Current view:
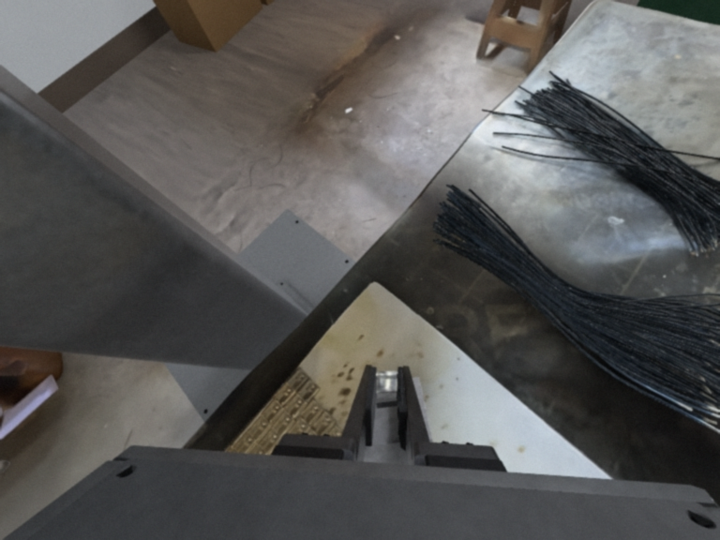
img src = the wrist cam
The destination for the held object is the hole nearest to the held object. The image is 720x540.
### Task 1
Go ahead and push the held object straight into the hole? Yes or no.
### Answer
No. Tilt the held object's tail end 10° left and 2° away from the camera, pivoting on its leading end. Turn it 9° clockwise, as seen from its tail end. Then slide it straight in.

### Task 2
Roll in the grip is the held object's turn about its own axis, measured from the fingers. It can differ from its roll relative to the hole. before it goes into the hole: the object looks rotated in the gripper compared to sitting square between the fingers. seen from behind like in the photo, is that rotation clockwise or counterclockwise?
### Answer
counterclockwise

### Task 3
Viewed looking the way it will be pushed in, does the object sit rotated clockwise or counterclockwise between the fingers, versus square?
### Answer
counterclockwise
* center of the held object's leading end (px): (387,391)
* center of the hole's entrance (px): (389,404)
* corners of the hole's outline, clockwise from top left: (376,403), (403,399), (403,405), (375,408)
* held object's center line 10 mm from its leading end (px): (387,376)
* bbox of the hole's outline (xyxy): [375, 399, 403, 408]
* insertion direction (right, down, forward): [0.19, 0.98, 0.05]
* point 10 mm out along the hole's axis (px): (386,388)
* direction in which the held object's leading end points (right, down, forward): [0.01, 1.00, 0.09]
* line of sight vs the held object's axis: 61°
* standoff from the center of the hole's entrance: 8.0 mm
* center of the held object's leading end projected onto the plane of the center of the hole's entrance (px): (389,404)
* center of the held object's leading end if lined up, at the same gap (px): (387,392)
